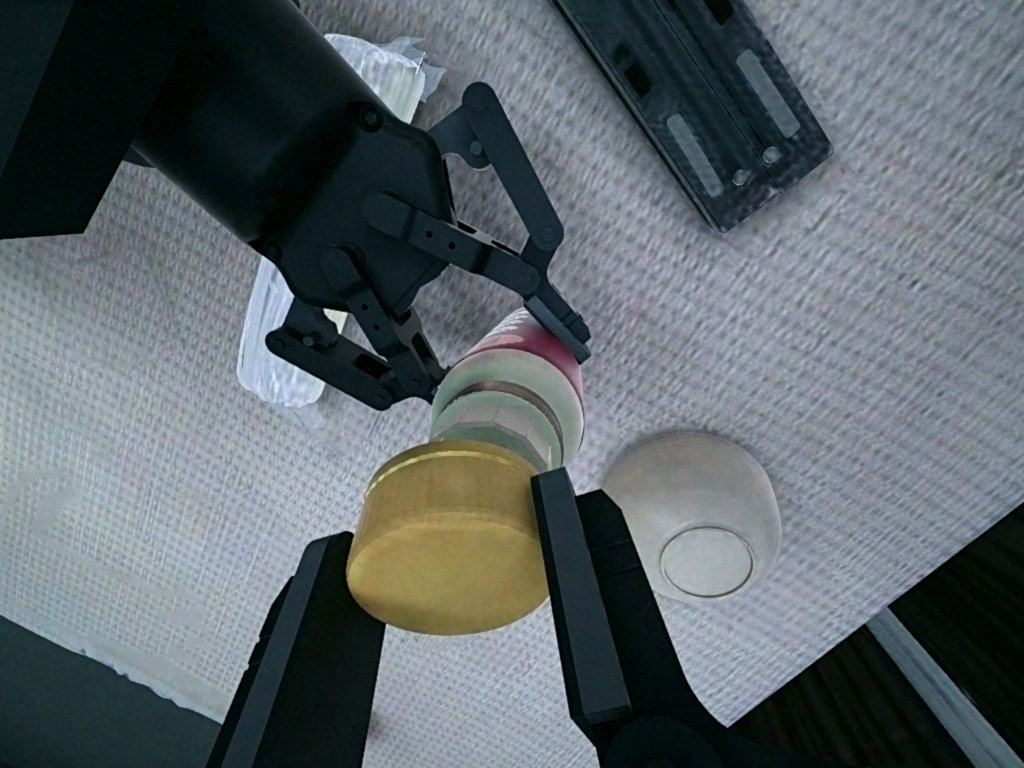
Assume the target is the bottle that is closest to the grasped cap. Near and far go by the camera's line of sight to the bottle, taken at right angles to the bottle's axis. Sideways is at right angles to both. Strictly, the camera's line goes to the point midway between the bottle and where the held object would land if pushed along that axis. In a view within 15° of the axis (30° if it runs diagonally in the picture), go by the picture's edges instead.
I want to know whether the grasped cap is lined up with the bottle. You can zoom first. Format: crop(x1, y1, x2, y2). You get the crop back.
crop(250, 320, 610, 680)
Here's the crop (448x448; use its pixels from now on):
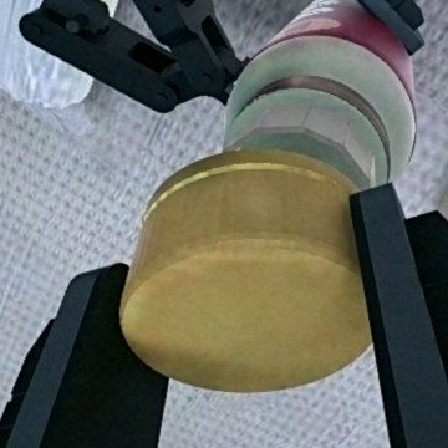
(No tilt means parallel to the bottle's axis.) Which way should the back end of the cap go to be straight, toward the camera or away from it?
Toward the camera, by 10°.
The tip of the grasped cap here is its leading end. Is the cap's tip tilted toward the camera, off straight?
Yes.
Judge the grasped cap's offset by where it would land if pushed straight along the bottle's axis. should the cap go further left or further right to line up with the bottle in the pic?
further right
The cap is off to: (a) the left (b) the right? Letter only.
a
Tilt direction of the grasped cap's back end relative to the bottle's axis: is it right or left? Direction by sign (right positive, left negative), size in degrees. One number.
+16
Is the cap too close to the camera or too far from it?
Too close
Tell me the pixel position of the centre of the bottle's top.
(290, 202)
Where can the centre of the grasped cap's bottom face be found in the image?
(259, 232)
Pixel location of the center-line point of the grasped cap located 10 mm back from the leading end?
(257, 283)
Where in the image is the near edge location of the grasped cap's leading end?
(298, 152)
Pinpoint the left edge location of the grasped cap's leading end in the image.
(144, 214)
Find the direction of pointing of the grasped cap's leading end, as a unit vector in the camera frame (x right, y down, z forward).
[-0.07, -0.55, 0.83]
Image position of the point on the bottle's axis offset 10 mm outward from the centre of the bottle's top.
(279, 232)
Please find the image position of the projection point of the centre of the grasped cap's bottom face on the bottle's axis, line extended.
(275, 243)
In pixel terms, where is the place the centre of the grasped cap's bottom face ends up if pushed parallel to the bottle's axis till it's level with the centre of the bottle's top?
(276, 193)
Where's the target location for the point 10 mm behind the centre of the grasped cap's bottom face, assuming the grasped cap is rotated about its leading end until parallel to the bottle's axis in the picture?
(243, 270)
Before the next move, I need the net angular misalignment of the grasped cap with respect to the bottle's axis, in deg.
19
